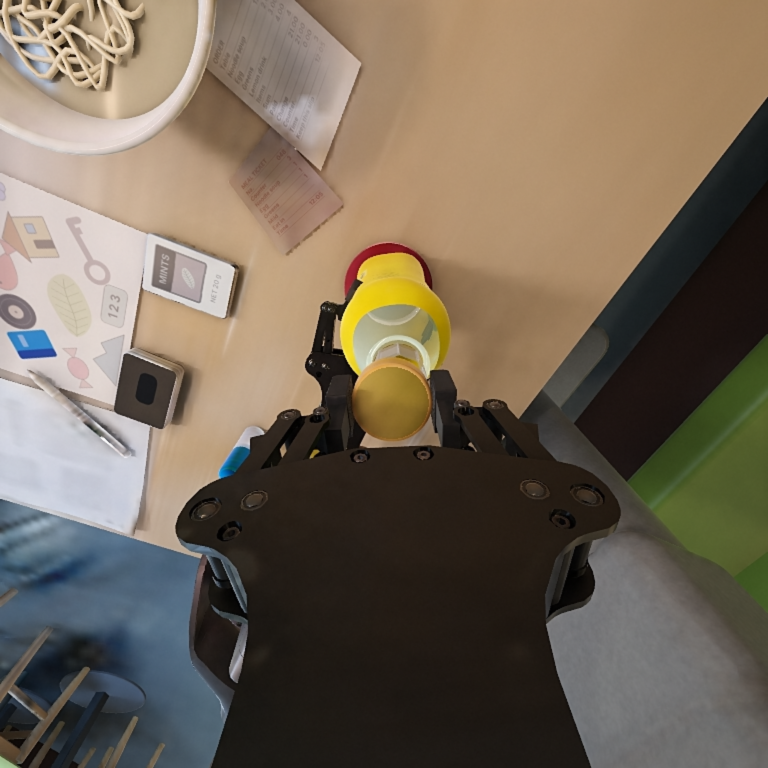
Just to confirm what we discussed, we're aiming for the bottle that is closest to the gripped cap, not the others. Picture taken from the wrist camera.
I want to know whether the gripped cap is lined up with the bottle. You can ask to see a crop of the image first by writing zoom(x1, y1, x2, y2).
zoom(310, 290, 460, 440)
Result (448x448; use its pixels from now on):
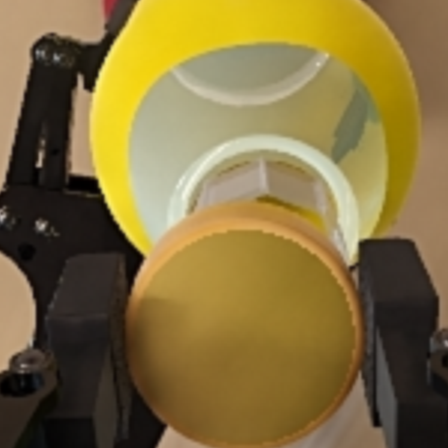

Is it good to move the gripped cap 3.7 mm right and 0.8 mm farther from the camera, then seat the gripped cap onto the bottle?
Not yet. Tilt the gripped cap's back end 16 degrees farther from the camera, pivoting on its leading end. Then make that move, and slide it straight on.
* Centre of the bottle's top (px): [266, 264]
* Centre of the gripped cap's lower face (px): [244, 312]
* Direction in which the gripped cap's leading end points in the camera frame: [0.03, -0.17, 0.98]
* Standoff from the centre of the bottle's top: 16.8 mm
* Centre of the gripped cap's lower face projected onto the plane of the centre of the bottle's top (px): [242, 261]
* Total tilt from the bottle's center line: 16 degrees
